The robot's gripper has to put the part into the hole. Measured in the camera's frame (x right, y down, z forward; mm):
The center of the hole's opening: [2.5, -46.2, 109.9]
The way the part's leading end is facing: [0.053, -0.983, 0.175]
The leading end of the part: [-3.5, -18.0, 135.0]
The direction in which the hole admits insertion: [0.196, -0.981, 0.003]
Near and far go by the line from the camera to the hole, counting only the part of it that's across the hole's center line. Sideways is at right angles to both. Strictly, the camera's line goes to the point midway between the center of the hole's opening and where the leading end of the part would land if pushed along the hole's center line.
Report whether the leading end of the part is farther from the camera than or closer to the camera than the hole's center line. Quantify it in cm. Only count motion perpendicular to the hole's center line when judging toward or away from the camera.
Farther, 2.51 cm
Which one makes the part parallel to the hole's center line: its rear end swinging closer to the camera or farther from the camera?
Farther
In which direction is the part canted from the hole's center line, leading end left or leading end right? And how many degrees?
Left, 8°
